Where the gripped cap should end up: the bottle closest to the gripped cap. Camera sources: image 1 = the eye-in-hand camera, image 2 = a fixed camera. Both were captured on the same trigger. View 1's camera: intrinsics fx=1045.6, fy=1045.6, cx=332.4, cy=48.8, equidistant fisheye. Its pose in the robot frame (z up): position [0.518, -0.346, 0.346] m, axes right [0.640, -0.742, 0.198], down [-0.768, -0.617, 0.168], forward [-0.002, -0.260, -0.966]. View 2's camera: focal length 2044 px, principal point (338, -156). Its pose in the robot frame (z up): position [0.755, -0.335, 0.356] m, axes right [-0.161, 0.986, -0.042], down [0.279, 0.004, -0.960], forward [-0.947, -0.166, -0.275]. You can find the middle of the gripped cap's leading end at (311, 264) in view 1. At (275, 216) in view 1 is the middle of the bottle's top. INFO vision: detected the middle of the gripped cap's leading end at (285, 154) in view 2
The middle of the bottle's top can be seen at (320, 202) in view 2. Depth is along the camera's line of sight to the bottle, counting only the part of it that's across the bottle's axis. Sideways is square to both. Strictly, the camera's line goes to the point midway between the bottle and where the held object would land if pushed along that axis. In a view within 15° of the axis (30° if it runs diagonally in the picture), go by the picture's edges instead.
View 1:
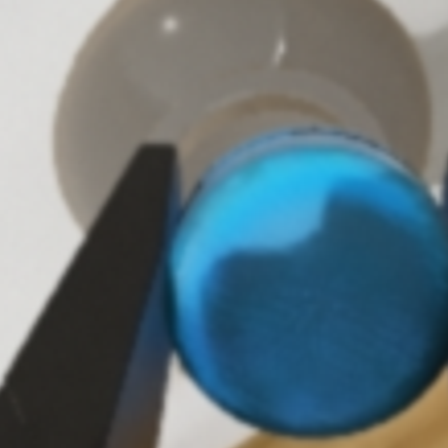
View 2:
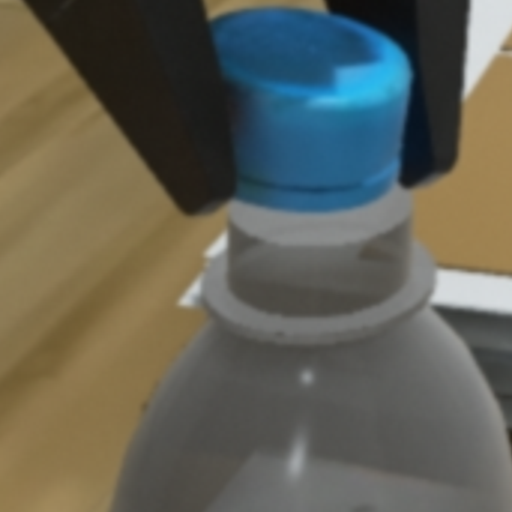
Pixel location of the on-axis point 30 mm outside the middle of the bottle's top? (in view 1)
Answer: (322, 320)
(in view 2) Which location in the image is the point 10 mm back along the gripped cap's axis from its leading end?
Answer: (295, 90)
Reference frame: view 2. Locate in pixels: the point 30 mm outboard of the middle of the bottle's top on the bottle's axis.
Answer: (310, 1)
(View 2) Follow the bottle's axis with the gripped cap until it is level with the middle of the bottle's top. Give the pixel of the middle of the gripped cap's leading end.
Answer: (288, 199)
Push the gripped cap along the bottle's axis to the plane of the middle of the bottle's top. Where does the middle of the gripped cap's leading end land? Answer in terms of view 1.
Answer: (301, 244)
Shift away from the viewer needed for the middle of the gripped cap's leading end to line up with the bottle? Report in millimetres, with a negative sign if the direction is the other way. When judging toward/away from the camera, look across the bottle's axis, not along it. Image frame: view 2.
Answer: -1.7
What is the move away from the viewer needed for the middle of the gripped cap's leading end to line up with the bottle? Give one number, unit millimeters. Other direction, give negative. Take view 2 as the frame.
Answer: -1.7
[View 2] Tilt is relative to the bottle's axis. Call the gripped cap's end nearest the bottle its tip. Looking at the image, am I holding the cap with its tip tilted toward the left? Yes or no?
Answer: Yes
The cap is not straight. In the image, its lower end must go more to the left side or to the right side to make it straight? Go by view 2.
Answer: right
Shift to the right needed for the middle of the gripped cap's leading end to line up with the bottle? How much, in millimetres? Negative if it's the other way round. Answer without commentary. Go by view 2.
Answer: 4.5
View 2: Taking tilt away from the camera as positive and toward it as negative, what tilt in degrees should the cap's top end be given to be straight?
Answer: +3.4°
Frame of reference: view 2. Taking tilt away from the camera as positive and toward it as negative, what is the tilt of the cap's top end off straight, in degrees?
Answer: -3.4°
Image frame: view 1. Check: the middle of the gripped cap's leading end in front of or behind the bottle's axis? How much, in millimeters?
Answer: 4.7 mm behind
